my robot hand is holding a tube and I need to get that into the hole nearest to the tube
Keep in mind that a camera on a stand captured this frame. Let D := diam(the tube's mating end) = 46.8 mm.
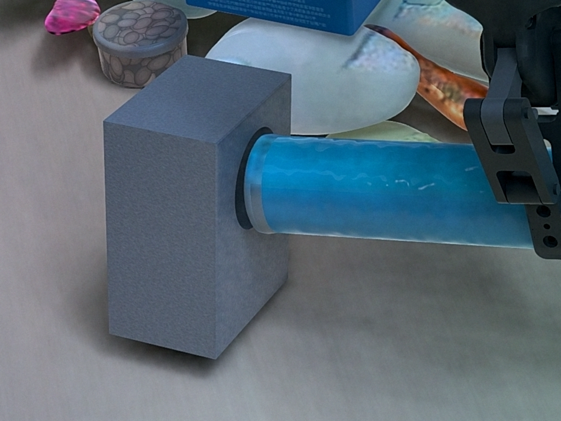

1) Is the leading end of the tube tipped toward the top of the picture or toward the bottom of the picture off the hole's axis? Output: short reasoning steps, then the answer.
Leading end at (262, 183)
50 mm back along its center line: (361, 188)
If it were straight, that would be at (361, 203)
The difference has a component of 15.1 px toward the top of the picture
At about 2.18 px/mm, that's 15.1 / 2.18 = 6.9 mm
Its rear end leans asin(6.9 / 50) = 8° that way, so its leading end points toward the bottom of the picture
Answer: down
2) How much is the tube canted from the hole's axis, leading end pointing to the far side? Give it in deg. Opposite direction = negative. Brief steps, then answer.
If it were straight, the tube would be seen about 69° from end-on
It's seen about 66° from end-on
Its rear end leans 69 - 66 = 3° to the near side, so its leading end points to the far side
Answer: 3
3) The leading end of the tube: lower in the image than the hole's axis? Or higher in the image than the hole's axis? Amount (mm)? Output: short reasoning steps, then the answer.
Leading end at (262, 183), hole at (256, 178)
Gap along the axis ≈ 2.9 mm
Pushed straight in, it lands at (256, 182)
Its miss has a component of 3.9 px toward the bottom of the picture
Scale that way ≈ 2.13 px/mm
Offset = 3.9 / 2.13 = 1.8 mm
Answer: lower, 1.8 mm
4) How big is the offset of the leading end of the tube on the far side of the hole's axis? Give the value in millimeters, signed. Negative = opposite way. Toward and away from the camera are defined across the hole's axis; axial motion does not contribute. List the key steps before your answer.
Leading end at (262, 183), hole at (256, 178)
Gap along the axis ≈ 2.9 mm
Pushed straight in, it lands at (256, 182)
Its miss has a component of 0.9 px to the far side
Scale that way ≈ 0.77 px/mm
Offset = 0.9 / 0.77 = 1.2 mm
Answer: 1.2
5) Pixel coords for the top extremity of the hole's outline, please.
(267, 126)
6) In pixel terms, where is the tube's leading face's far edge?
(281, 186)
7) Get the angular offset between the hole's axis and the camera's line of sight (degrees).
69 degrees
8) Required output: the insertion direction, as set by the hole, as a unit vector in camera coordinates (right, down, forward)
[-0.92, -0.19, 0.35]
